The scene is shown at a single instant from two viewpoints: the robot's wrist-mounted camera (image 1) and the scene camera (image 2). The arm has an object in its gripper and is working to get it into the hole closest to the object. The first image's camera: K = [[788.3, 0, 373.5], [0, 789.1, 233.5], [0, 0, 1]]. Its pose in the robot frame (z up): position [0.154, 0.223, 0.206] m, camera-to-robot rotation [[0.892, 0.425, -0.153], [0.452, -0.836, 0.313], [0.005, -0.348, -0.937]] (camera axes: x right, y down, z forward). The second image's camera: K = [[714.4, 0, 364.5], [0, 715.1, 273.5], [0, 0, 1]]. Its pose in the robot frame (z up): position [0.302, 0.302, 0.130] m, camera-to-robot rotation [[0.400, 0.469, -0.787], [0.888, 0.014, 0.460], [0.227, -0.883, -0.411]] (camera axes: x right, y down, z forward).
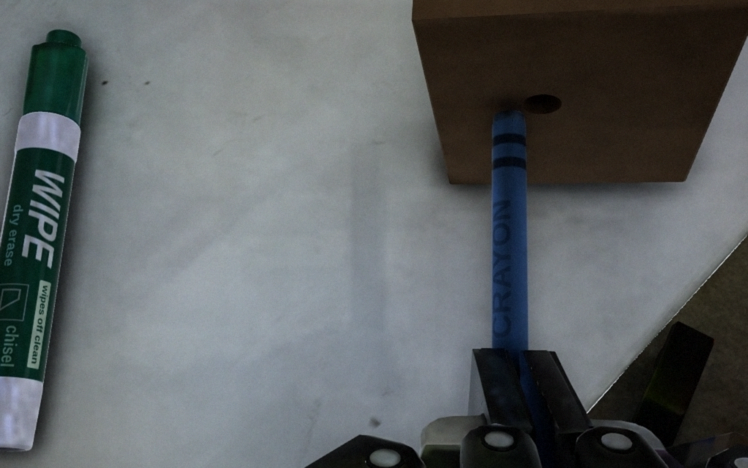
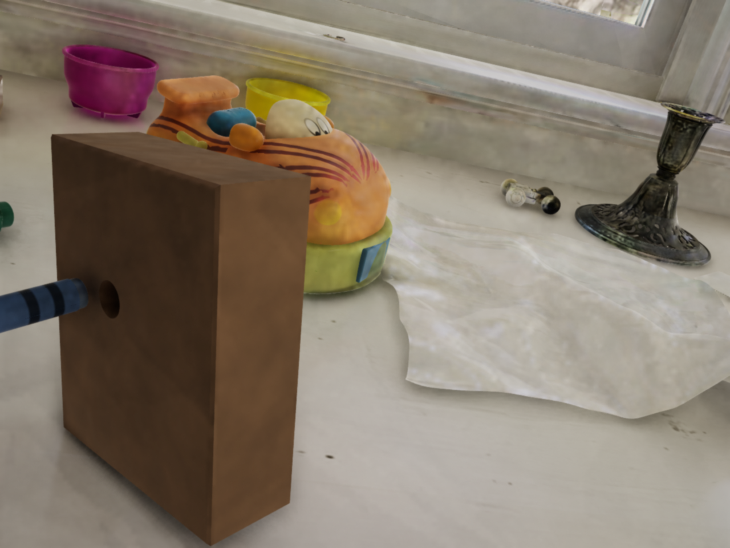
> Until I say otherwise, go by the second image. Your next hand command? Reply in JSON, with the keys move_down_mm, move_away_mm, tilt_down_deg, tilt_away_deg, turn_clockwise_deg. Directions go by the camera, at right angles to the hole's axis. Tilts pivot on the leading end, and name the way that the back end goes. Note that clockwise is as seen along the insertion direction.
{"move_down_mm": 3.0, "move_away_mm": -7.1, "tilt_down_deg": -4, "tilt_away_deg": -1, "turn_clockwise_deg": 0}
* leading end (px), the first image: (508, 115)
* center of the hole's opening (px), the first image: (541, 104)
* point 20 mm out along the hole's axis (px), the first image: (542, 181)
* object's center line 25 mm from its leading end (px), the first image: (509, 215)
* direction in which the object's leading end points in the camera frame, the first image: [0.04, -0.96, 0.29]
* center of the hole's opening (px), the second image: (109, 299)
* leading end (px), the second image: (81, 292)
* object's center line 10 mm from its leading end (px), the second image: (40, 303)
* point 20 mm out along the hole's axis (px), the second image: (23, 317)
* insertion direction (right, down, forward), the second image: [0.66, -0.17, 0.73]
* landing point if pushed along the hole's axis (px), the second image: (92, 290)
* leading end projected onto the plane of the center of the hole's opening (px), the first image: (509, 105)
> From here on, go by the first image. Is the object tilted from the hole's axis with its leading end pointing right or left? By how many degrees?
0.8° left
